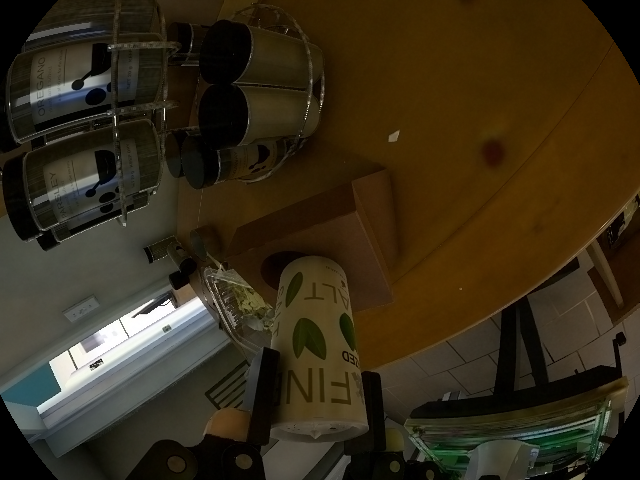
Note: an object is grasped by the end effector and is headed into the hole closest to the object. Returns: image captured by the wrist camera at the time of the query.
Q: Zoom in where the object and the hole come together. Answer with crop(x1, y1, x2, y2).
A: crop(170, 180, 470, 480)
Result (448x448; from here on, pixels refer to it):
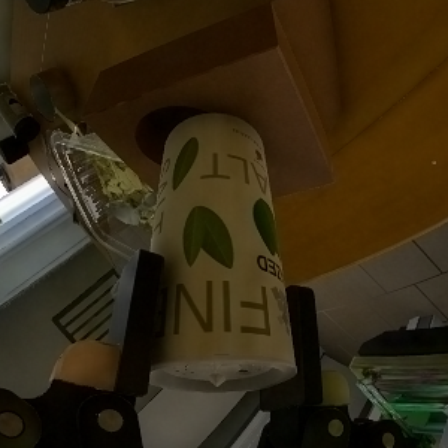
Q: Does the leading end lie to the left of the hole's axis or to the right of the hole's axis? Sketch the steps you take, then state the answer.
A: Leading end at (213, 150), hole at (183, 141)
Gap along the axis ≈ 3.2 mm
Pushed straight in, it lands at (214, 144)
Its miss has a component of 30.8 px to the right
Scale that way ≈ 2.4 px/mm
Offset = 30.8 / 2.4 = 12.8 mm
=> right
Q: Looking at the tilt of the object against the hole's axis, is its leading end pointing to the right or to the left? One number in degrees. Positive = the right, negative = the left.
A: -2
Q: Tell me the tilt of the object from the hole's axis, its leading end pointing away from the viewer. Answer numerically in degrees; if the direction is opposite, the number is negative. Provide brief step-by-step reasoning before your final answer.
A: If it were straight, the object would be seen about 50° from end-on
It's seen about 41° from end-on
Its rear end leans 50 - 41 = 9° toward the viewer, so its leading end points away from the viewer
=> 9
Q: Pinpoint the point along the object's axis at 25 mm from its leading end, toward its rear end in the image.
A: (214, 195)
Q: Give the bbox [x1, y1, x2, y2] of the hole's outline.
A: [135, 106, 233, 171]
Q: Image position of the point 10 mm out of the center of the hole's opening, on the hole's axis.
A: (181, 160)
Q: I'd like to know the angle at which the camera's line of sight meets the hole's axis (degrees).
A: 50°
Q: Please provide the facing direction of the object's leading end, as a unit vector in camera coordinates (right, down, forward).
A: [-0.03, -0.52, 0.85]
